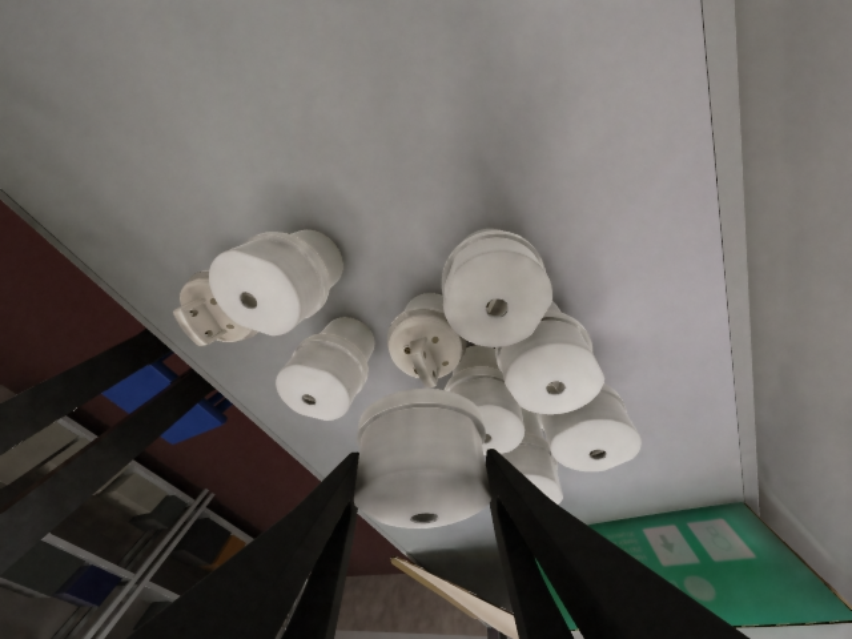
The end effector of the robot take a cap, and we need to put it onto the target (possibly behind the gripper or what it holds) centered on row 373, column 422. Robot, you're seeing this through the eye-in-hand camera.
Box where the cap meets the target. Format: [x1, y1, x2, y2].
[260, 330, 540, 610]
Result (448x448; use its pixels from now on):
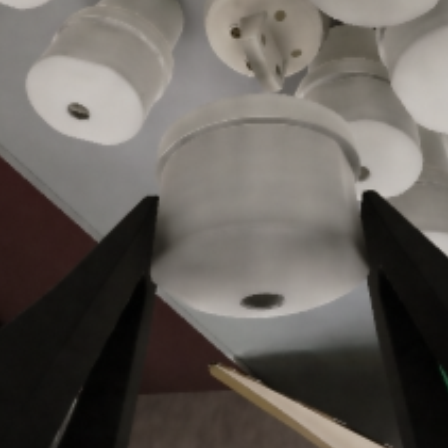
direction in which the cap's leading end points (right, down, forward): [-0.05, -0.60, 0.80]
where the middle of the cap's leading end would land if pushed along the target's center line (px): [273, 70]
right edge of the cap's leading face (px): [353, 159]

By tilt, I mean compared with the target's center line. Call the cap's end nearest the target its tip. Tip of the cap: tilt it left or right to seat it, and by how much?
Right by 11°
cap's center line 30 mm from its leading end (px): [263, 294]

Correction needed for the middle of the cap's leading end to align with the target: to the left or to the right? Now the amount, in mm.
left, 4 mm

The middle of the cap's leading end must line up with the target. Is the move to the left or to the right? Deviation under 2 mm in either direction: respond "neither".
left
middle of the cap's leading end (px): [258, 156]
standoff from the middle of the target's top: 33 mm
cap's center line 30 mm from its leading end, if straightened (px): [235, 285]
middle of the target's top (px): [260, 69]

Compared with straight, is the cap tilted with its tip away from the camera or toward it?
It's tilted with its tip toward the camera.

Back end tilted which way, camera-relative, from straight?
Away from the camera.
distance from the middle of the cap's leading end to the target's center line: 4 mm
